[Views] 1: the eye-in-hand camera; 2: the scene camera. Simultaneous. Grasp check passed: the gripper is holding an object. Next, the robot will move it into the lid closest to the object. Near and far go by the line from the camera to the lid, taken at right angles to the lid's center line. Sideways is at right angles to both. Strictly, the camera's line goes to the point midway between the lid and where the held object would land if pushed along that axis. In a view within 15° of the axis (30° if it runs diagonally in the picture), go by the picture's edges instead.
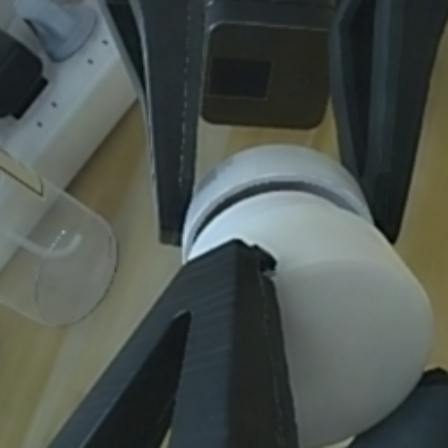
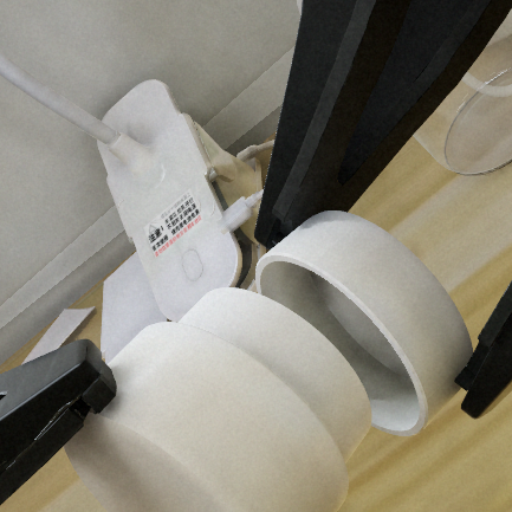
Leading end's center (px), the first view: [275, 272]
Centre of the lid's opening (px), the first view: [281, 258]
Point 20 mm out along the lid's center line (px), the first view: [292, 336]
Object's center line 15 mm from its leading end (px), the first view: [301, 328]
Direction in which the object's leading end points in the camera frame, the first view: [-0.20, -0.31, 0.93]
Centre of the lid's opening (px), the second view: [336, 347]
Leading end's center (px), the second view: [281, 368]
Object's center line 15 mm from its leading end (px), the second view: [210, 454]
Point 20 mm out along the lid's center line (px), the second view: [231, 447]
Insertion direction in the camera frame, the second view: [0.64, -0.55, 0.53]
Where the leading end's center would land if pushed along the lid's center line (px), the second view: [326, 327]
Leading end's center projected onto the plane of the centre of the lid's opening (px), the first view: [271, 241]
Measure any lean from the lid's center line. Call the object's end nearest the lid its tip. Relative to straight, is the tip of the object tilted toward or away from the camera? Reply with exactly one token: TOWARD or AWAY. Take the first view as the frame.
AWAY
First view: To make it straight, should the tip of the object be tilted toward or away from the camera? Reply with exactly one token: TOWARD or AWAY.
TOWARD
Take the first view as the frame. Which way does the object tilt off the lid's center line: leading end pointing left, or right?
Left
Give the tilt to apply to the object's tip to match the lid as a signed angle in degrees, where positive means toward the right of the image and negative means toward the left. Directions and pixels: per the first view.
+10°
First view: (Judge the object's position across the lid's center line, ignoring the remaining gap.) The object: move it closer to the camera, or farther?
Farther
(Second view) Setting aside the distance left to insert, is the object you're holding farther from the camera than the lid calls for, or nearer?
Nearer
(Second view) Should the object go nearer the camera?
No
